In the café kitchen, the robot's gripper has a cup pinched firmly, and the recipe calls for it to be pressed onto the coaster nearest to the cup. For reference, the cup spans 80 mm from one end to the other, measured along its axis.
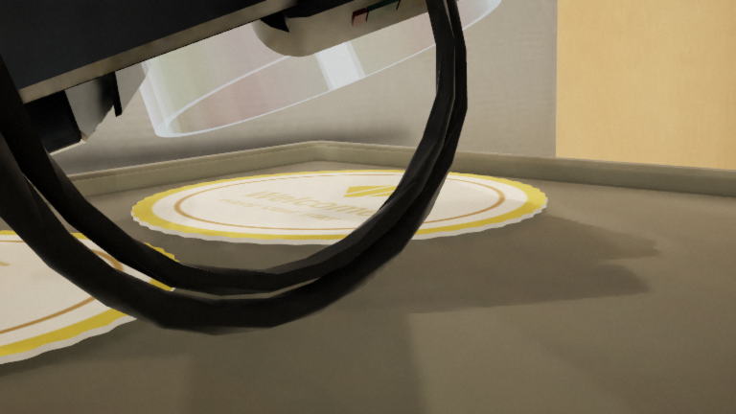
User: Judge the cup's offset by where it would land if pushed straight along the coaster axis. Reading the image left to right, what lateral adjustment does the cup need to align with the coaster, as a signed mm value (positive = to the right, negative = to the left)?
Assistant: +1 mm
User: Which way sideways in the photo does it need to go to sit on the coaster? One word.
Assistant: right
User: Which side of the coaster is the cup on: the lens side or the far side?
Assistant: the far side
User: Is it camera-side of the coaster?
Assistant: No.
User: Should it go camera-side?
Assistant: Yes.
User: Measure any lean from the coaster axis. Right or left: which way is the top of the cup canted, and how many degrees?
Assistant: Left, 20 degrees
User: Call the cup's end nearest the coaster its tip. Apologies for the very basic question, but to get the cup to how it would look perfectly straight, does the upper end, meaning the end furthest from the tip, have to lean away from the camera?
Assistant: No
